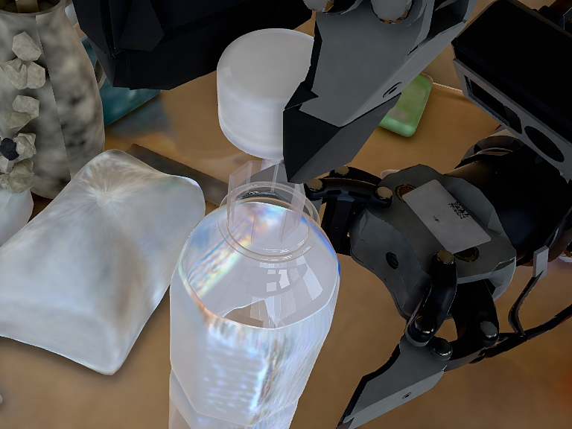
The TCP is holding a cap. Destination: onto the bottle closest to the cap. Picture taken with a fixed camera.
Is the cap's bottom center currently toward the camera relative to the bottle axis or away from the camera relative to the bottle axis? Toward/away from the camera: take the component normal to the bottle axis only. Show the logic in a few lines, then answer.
Bottom at (276, 116), bottle at (267, 186)
Gap along the axis ≈ 30.5 mm
Pushed straight on, it lands at (263, 195)
Its miss has a component of 10.3 px toward the camera
Scale that way ≈ 2.36 px/mm
Offset = 10.3 / 2.36 = 4.4 mm
Final answer: Toward
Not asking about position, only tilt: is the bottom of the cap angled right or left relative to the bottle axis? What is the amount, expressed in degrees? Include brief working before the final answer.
Bottom at (276, 116)
10 mm back along its center line: (277, 87)
If it were straight, that would be at (281, 84)
The difference has a component of 3.8 px left
At about 4.06 px/mm, that's 3.8 / 4.06 = 0.9 mm
Its back end leans asin(0.9 / 10) = 5° that way, so its bottom points right
Final answer: 5° right
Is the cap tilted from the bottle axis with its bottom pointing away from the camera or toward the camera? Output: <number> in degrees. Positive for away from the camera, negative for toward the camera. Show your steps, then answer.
Bottom at (276, 116)
10 mm back along its center line: (277, 87)
If it were straight, that would be at (281, 84)
The difference has a component of 3.4 px toward the camera
At about 2.39 px/mm, that's 3.4 / 2.39 = 1.4 mm
Its back end leans asin(1.4 / 10) = 8° that way, so its bottom points away from the camera
Final answer: +8
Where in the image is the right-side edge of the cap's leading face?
(333, 122)
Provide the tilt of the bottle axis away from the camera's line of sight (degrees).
45
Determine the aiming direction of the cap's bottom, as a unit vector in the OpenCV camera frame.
[-0.04, 0.56, 0.83]
